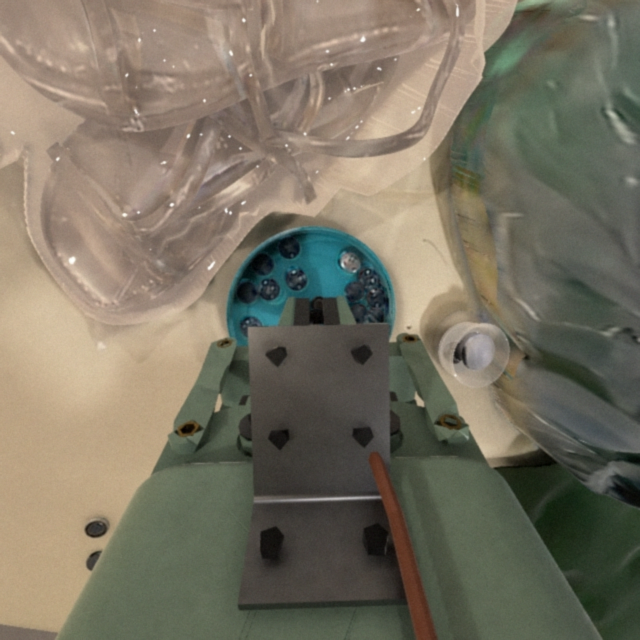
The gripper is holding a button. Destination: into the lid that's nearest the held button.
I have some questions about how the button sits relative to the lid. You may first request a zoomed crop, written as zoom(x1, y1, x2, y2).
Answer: zoom(210, 200, 470, 460)
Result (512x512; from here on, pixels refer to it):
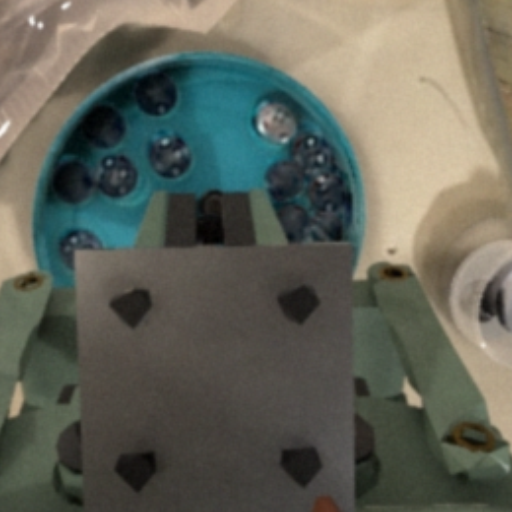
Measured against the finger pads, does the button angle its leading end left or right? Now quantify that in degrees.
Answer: Unclear from this view: somewhere between 12° left and 27° right. I'd look again from closer, or from another side.
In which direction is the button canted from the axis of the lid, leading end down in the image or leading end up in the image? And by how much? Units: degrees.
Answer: Hard to tell from this view: probably between 51° up and 12° up. A closer look or another angle would help.
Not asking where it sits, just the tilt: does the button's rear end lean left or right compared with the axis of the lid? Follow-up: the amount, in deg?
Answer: Hard to tell from this view: probably between 38° left and 2° right. I'd look again from closer, or from another side.
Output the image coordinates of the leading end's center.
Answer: (209, 231)
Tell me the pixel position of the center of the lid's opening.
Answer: (208, 227)
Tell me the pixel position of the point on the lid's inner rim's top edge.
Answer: (208, 57)
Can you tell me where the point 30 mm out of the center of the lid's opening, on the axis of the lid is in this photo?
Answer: (232, 246)
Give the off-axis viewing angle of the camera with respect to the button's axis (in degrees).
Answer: 32
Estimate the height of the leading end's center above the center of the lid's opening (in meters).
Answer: 0.0055
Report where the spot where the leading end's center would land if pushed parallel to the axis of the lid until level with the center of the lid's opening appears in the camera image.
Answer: (205, 228)
